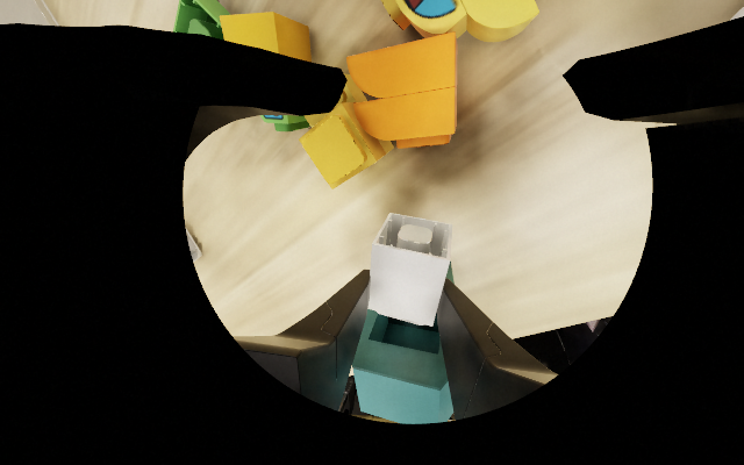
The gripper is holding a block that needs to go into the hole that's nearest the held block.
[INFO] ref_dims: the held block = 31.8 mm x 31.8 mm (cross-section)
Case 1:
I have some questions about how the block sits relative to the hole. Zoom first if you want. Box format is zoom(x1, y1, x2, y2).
zoom(280, 180, 480, 380)
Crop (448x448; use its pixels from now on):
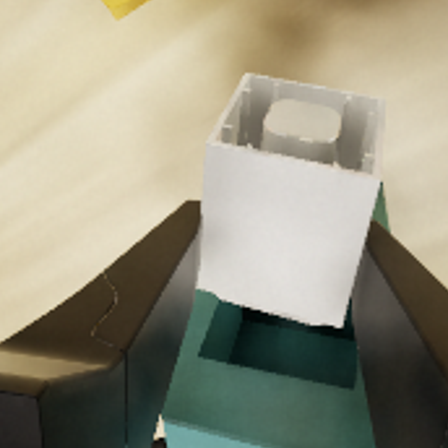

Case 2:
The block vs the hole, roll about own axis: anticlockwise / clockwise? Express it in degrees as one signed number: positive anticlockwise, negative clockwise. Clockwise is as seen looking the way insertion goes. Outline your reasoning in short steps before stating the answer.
Across its leading end, its midline runs from [225, 257] to [333, 285]
Matched to the hole, that would run from [225, 257] to [333, 286]
So it's rolled about 1° anticlockwise
Final answer: 1

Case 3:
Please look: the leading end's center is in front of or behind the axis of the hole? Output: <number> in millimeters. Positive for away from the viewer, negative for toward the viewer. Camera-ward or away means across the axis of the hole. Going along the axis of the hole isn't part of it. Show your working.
Leading end at [277, 271], hole at [287, 312]
Gap along the axis ≈ 11.3 mm
Pushed straight in, it lands at [279, 305]
Its miss has a component of 7.3 px away from the viewer
Scale that way ≈ 3.09 px/mm
Offset = 7.3 / 3.09 = 2.4 mm
Final answer: 2.4

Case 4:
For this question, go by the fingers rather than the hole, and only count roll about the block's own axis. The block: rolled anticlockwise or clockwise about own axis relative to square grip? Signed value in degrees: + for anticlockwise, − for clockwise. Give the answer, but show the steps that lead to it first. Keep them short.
Across its leading end, its midline runs from [225, 257] to [333, 285]
Square in the fingers, that would run from [223, 264] to [333, 278]
So it's rolled about 10° clockwise
Final answer: -10

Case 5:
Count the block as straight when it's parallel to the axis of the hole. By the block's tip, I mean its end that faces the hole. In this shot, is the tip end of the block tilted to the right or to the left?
It's tilted to the left.

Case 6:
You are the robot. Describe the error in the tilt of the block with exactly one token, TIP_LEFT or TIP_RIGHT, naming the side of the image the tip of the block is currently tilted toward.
TIP_LEFT
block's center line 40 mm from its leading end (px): [301, 131]
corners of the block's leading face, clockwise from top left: [238, 223], [338, 248], [326, 330], [209, 297]
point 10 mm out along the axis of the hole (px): [286, 282]
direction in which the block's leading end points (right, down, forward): [-0.05, 0.86, 0.51]
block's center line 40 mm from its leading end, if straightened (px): [272, 125]
